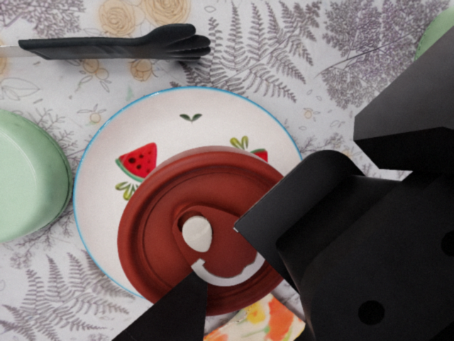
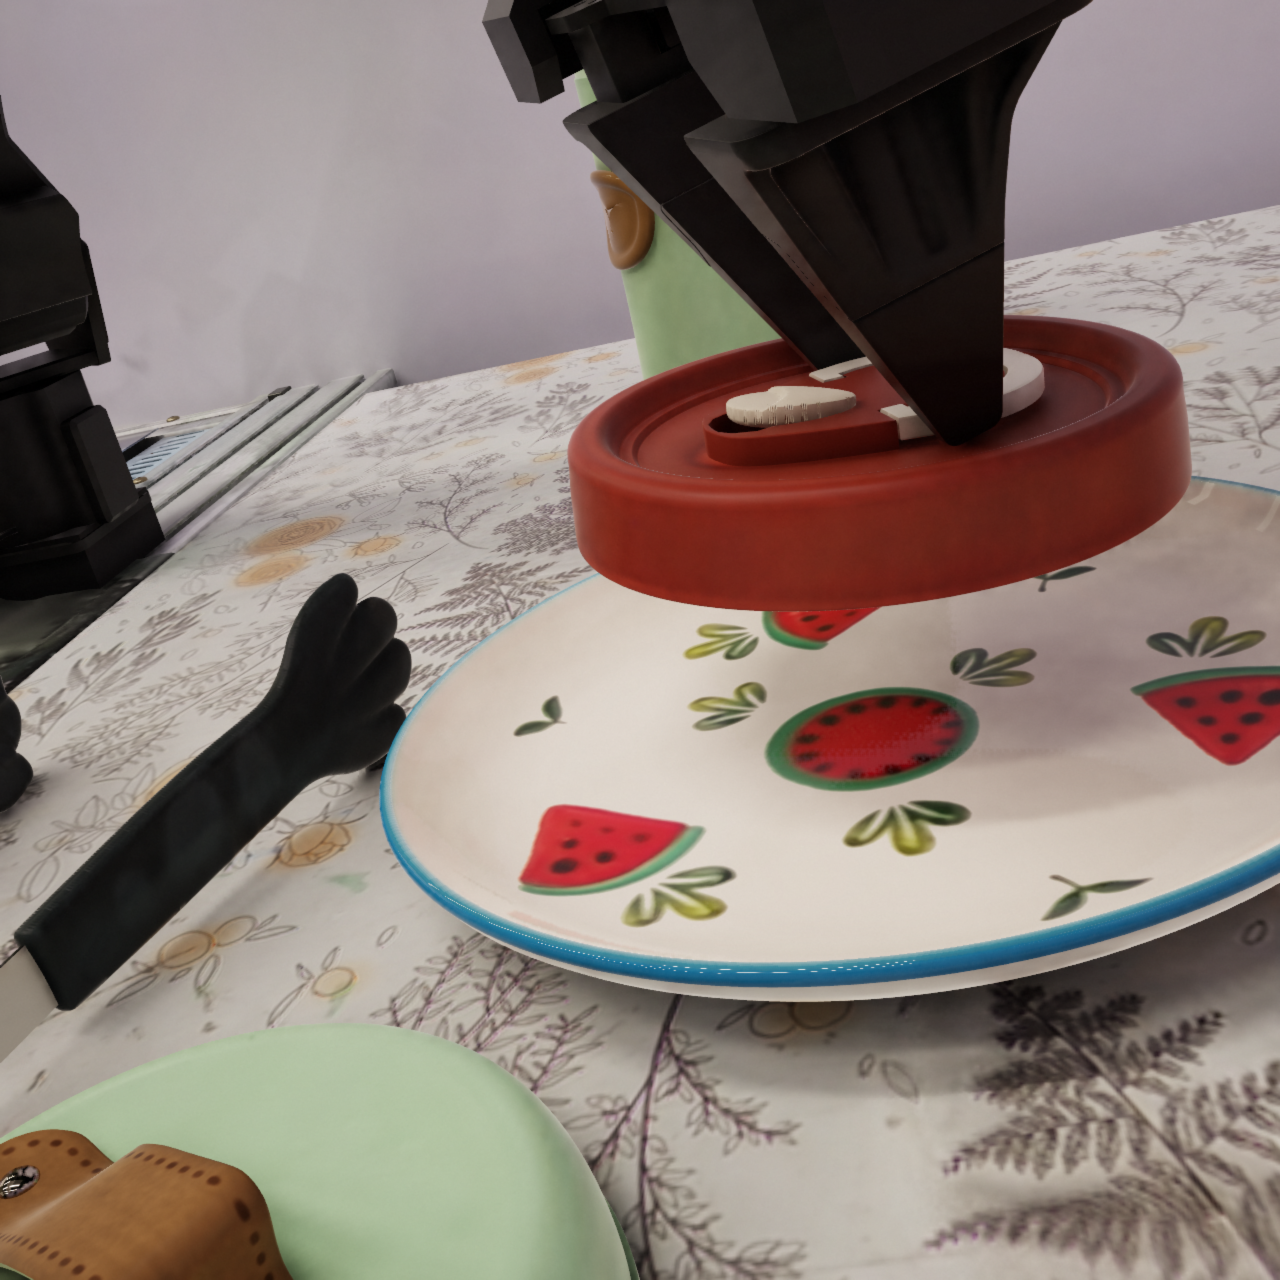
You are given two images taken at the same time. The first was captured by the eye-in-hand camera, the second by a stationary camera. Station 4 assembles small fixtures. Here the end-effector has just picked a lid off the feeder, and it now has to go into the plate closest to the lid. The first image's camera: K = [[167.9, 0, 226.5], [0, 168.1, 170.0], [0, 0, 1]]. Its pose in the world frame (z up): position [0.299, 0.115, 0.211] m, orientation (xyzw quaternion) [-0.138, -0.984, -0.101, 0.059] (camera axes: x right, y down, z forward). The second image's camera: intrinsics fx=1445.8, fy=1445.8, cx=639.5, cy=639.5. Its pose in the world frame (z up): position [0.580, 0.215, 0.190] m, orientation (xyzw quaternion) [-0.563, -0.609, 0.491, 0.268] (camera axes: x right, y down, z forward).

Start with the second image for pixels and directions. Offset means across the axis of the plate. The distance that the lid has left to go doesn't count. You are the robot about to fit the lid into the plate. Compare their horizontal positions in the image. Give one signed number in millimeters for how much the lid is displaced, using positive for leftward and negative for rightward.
-4.2 mm

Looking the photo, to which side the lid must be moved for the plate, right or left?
Left

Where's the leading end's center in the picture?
(871, 488)

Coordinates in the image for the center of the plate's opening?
(879, 649)

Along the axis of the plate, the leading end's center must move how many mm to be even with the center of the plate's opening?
30.6 mm

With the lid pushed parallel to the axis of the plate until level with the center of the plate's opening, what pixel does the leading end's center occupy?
(896, 629)

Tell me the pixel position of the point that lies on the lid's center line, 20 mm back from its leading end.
(861, 389)

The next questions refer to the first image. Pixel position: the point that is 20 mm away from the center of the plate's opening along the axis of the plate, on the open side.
(202, 220)

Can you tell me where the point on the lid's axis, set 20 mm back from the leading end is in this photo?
(219, 246)

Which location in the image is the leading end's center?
(215, 227)

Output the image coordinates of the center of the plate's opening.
(202, 210)

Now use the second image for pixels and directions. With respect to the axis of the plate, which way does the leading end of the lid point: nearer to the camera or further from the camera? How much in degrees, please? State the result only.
Further, 1°

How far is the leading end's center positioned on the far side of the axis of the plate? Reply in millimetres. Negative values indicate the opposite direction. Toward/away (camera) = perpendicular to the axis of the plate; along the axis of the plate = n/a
+8.5

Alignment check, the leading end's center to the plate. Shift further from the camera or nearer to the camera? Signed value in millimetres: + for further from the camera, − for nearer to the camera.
-8.5

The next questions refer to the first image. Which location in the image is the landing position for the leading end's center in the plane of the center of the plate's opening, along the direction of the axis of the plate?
(213, 209)

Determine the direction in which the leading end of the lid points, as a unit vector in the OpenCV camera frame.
[-0.16, -0.25, 0.96]
